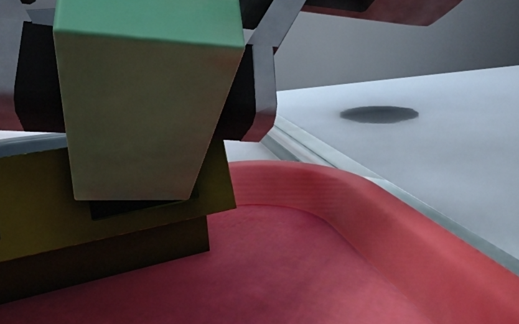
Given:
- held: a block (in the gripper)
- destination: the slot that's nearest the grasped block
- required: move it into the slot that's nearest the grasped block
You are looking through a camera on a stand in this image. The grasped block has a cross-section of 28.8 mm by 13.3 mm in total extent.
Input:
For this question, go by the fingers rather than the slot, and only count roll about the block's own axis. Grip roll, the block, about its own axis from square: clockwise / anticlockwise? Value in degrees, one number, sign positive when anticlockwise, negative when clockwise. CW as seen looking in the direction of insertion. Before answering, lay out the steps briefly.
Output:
Across its leading end, its midline runs from (76, 177) to (188, 178)
Square in the fingers, that would run from (76, 176) to (188, 178)
So it's rolled about 1° anticlockwise
So: 1
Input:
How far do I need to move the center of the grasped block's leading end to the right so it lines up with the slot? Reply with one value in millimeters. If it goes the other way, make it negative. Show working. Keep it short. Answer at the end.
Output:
Leading end at (133, 177), slot at (143, 184)
Gap along the axis ≈ 6.0 mm
Pushed straight in, it lands at (131, 179)
Its miss has a component of 12.3 px to the left
Scale that way ≈ 3.68 px/mm
Offset = 12.3 / 3.68 = 3.3 mm
So: 3.3
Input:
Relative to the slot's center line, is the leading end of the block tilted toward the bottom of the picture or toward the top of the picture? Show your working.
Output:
Leading end at (133, 177)
50 mm back along its center line: (148, 57)
If it were straight, that would be at (166, 161)
The difference has a component of 107.3 px toward the top of the picture
At about 5.66 px/mm, that's 107.3 / 5.66 = 19.0 mm
Its rear end leans asin(19.0 / 50) = 22° that way, so its leading end points toward the bottom of the picture
So: down
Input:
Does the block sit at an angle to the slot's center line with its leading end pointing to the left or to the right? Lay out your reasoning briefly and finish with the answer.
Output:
Leading end at (133, 177)
50 mm back along its center line: (148, 57)
If it were straight, that would be at (166, 161)
The difference has a component of 18.1 px to the left
At about 5.85 px/mm, that's 18.1 / 5.85 = 3.1 mm
Its rear end leans asin(3.1 / 50) = 4° that way, so its leading end points to the right
So: right
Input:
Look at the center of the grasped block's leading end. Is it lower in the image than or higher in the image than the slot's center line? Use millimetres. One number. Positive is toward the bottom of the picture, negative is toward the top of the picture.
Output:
-1.4
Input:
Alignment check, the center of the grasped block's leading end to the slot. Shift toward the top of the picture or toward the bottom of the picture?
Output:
down
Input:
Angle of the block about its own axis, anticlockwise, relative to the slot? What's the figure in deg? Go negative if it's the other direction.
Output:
-12
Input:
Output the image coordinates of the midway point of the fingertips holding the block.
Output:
(140, 133)
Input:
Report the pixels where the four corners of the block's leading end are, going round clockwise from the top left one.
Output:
(78, 154), (187, 156), (189, 200), (74, 201)
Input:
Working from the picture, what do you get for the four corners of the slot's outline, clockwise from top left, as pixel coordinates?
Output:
(83, 168), (190, 150), (199, 198), (92, 221)
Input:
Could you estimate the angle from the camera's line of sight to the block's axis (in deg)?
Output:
26
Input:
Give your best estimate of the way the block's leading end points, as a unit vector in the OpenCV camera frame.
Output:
[-0.26, 0.51, 0.82]
